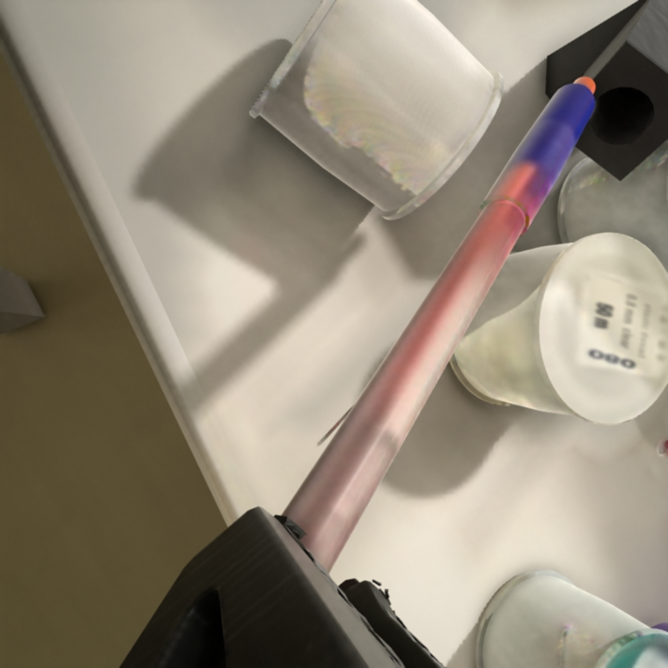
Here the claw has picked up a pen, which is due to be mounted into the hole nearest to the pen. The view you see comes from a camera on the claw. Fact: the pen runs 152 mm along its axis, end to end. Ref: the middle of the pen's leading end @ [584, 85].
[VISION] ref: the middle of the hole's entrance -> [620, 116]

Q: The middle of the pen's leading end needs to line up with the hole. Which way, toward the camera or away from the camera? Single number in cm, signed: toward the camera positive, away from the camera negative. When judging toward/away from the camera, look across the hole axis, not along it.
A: -0.81
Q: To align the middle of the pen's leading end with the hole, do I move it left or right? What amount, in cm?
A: Right, 1.17 cm
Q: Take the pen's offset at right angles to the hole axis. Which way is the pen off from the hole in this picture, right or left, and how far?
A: Left, 11.7 mm
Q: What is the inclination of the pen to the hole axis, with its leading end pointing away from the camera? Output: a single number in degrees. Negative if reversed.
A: 1
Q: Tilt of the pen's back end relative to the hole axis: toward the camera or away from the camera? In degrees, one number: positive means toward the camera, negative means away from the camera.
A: 1
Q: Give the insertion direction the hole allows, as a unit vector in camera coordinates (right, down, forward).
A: [0.50, -0.65, 0.57]
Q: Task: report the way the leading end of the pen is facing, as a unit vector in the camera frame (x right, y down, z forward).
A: [0.49, -0.65, 0.58]
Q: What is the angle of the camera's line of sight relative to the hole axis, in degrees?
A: 25°
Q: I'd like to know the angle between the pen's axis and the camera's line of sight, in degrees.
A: 23°
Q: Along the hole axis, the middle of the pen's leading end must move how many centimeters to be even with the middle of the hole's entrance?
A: 0.92 cm
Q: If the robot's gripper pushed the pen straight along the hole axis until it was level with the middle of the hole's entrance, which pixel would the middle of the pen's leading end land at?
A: [593, 71]
